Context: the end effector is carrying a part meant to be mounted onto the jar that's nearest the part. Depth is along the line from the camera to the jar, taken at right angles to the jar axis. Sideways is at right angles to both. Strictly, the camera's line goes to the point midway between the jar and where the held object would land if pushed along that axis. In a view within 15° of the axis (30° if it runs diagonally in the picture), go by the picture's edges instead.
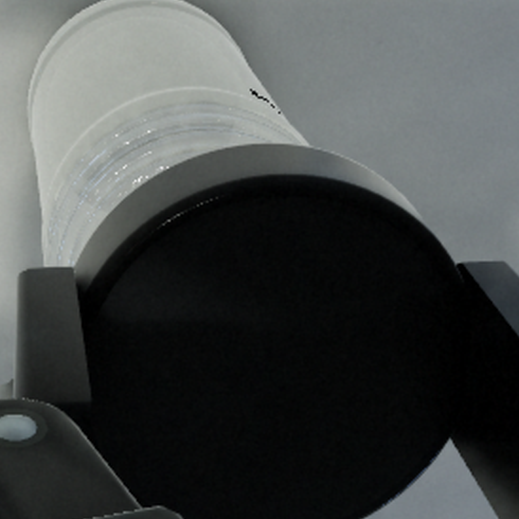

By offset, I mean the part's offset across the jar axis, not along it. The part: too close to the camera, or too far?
Too close
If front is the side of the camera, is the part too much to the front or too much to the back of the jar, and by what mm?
Too much to the front, 6 mm.
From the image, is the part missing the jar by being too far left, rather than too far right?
No
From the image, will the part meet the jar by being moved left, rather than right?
Yes
